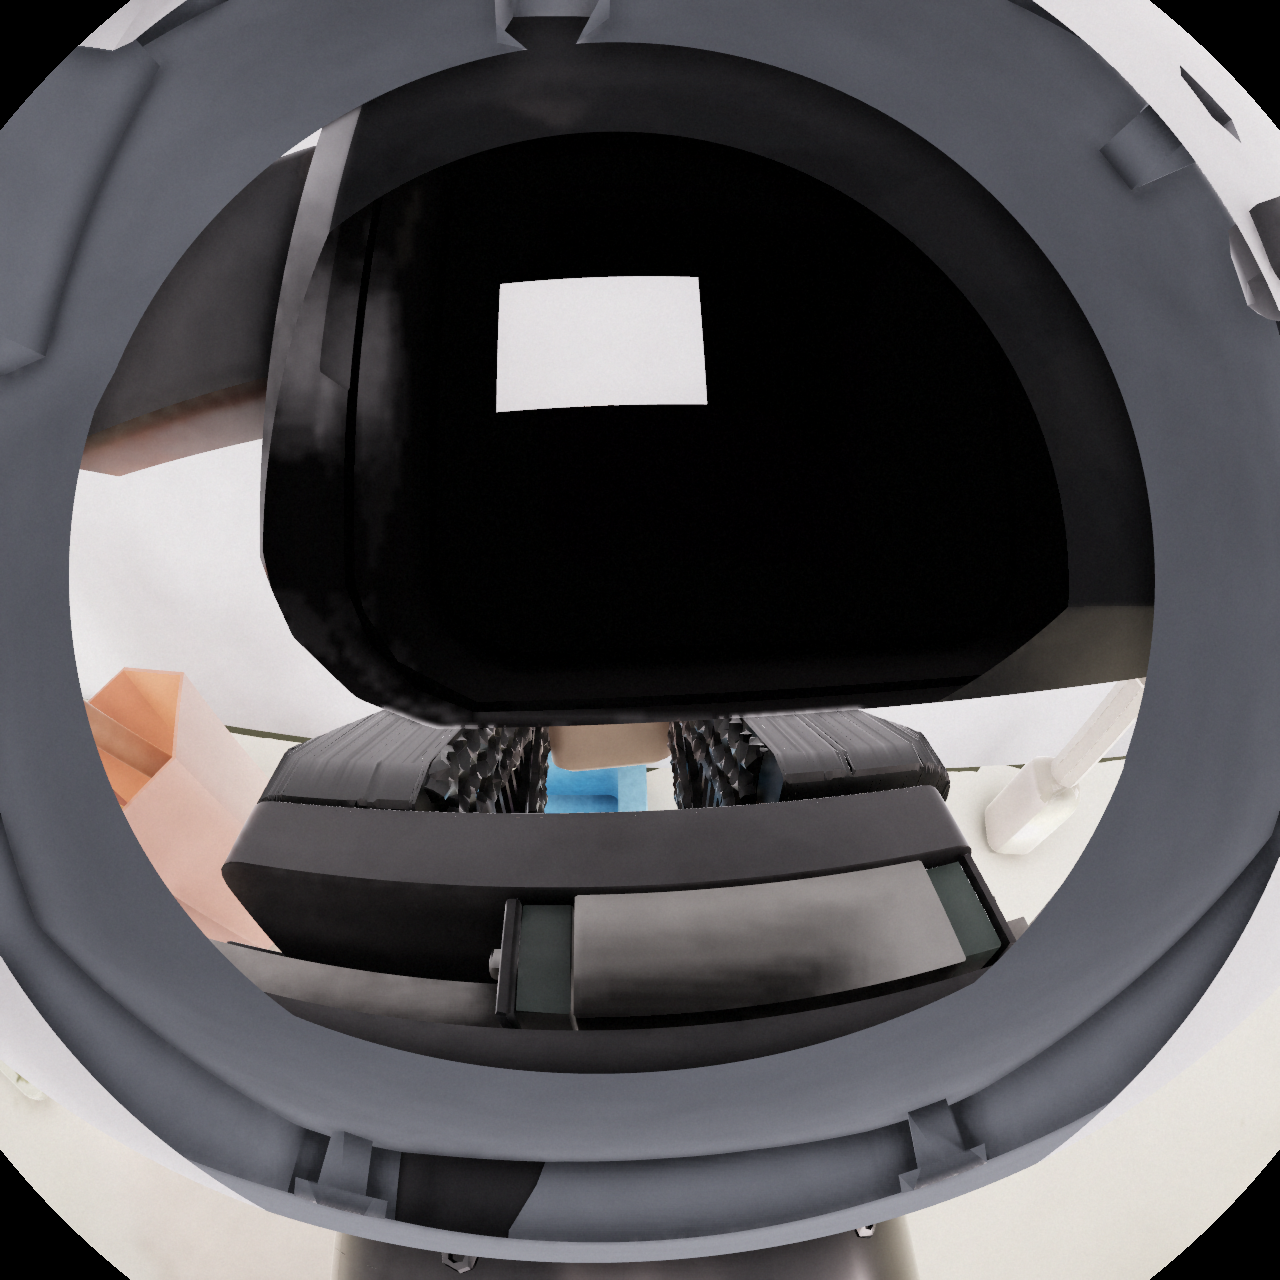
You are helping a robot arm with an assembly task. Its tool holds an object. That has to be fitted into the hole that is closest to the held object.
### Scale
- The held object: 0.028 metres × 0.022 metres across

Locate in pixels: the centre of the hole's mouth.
(567, 795)
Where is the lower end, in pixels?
(610, 739)
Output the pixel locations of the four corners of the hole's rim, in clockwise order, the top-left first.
(521, 761), (618, 761), (618, 832), (514, 831)
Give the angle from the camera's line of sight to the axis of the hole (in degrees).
29.5
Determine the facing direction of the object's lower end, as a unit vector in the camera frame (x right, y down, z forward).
[0.01, 0.83, 0.55]
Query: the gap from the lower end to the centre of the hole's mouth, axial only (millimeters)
30.7
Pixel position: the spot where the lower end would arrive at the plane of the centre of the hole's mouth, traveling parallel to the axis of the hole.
(614, 800)
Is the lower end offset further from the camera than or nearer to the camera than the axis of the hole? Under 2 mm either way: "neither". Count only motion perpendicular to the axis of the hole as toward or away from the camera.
nearer
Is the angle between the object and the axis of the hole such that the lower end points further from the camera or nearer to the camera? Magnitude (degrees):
11.7 degrees nearer
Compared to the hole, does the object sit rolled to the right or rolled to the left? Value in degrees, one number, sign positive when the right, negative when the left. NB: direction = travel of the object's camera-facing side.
6.9
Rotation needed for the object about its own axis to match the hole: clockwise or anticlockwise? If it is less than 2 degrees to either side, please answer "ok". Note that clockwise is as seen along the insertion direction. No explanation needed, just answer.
clockwise
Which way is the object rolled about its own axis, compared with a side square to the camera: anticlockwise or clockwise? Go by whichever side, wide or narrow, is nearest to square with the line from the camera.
anticlockwise
